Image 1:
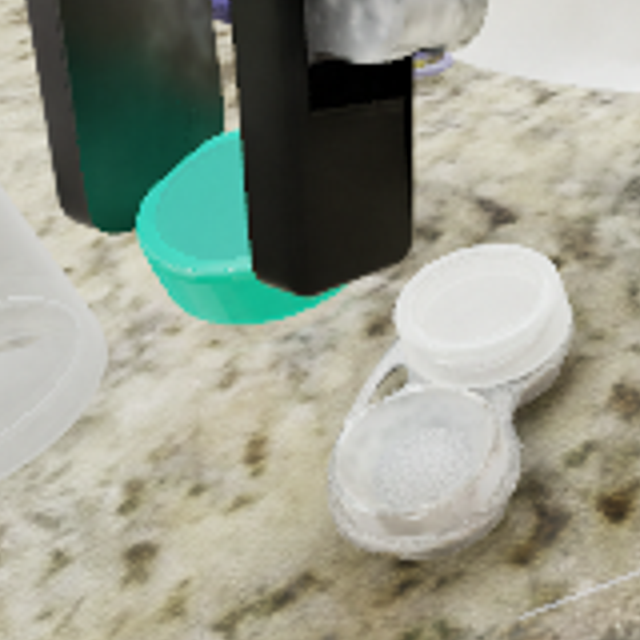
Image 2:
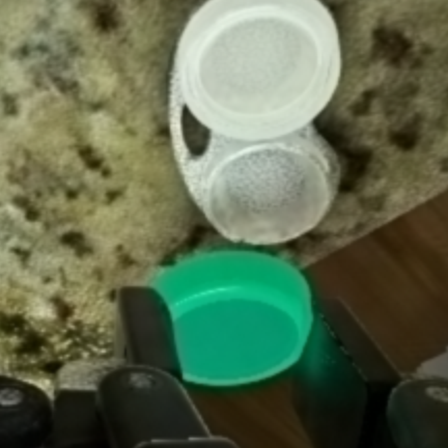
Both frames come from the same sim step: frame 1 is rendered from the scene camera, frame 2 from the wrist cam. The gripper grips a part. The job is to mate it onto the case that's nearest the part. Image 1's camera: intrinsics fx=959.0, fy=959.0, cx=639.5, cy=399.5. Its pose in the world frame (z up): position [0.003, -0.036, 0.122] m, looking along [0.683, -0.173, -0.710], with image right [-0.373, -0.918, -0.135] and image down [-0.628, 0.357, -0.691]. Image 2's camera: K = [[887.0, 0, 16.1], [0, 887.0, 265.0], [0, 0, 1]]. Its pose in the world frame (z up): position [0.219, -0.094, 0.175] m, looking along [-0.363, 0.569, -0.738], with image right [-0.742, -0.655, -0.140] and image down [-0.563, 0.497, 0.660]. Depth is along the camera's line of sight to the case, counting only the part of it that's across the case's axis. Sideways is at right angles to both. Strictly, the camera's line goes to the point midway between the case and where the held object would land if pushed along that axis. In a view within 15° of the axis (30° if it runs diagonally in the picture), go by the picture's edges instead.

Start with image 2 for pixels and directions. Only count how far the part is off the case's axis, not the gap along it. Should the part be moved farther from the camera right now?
Yes
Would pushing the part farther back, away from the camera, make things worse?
No
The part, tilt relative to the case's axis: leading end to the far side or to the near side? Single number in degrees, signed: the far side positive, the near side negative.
-8
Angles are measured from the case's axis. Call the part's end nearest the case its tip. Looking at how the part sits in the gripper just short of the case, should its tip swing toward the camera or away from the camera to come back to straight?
Its tip should swing 8° away from the camera.
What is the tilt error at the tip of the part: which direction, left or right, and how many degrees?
Left, 4°
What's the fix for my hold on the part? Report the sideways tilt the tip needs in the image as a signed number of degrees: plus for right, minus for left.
4°
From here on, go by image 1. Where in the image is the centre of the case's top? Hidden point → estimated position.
(413, 445)
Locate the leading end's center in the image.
(276, 239)
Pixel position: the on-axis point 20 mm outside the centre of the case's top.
(371, 353)
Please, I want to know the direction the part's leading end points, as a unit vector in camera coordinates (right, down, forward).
[0.10, 0.58, 0.81]
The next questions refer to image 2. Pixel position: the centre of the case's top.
(266, 197)
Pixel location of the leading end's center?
(224, 305)
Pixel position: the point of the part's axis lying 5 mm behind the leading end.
(227, 326)
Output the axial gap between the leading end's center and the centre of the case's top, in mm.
37.1
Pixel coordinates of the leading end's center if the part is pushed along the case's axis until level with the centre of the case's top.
(218, 188)
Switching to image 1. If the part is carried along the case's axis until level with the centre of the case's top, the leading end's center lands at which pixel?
(368, 422)
